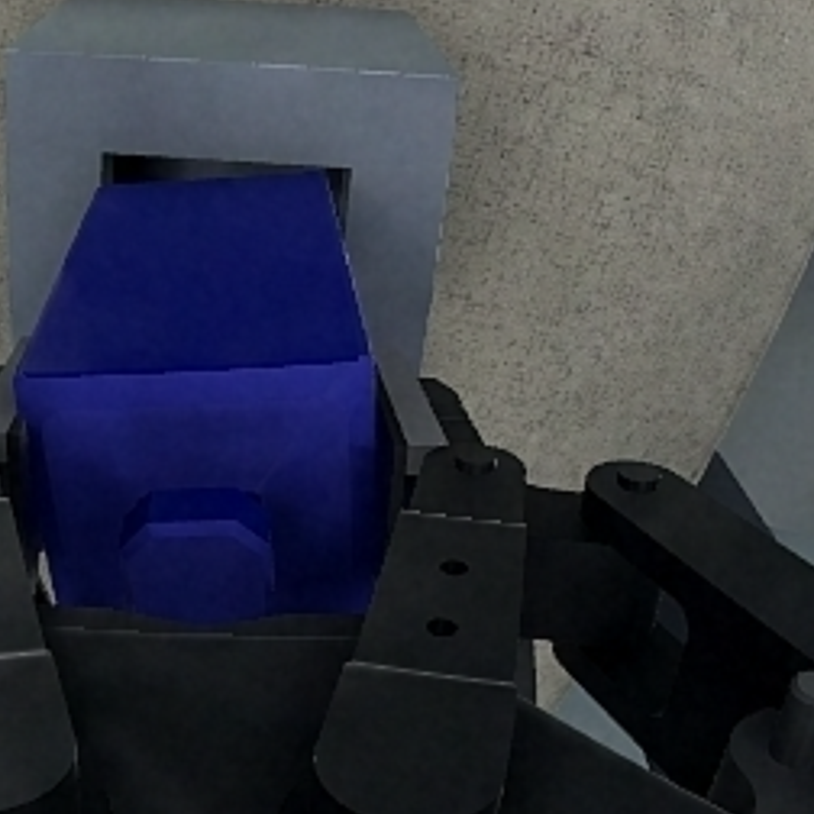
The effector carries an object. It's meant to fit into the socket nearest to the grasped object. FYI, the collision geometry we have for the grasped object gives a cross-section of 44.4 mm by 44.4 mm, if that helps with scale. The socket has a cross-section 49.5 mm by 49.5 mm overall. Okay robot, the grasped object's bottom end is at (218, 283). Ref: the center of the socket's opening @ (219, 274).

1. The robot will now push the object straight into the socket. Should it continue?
No. Roll the object 7° clockwise, as seen from its tail end. Then push it straight in.
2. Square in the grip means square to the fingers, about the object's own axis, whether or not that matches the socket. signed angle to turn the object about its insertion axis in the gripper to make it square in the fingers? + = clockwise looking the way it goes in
+6°
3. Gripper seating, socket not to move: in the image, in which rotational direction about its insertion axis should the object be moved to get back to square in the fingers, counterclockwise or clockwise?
Clockwise
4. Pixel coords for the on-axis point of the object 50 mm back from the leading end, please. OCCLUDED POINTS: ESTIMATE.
(211, 411)
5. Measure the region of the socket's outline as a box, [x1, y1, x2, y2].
[99, 151, 352, 385]
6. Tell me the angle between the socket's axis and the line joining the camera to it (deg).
25°
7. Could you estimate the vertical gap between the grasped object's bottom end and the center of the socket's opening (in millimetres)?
5.7 mm
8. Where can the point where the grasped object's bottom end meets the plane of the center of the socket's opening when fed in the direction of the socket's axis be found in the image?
(219, 272)
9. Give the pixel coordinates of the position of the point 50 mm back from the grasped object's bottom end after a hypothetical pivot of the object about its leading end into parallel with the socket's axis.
(206, 420)
